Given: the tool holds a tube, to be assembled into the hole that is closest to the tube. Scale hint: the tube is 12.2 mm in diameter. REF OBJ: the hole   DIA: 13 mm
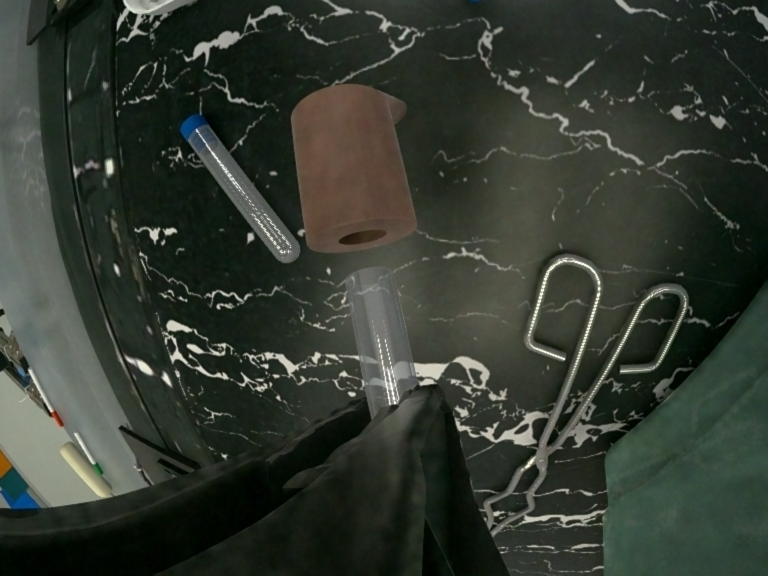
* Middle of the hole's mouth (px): (362, 237)
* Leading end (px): (369, 277)
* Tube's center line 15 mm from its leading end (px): (381, 335)
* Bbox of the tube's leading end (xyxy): [345, 266, 393, 286]
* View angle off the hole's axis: 76 deg
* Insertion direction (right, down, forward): [-0.19, -0.98, 0.10]
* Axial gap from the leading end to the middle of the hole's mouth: 11 mm
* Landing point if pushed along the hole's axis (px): (361, 233)
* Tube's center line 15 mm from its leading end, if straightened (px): (380, 336)
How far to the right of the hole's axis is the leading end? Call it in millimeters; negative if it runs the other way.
0
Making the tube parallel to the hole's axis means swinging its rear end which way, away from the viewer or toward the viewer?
Away
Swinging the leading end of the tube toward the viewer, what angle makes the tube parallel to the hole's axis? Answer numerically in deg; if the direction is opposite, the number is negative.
+14
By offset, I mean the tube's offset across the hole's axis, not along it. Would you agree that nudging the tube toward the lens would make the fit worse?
Yes
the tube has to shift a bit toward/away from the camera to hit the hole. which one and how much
away, 4 mm
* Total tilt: 14 deg
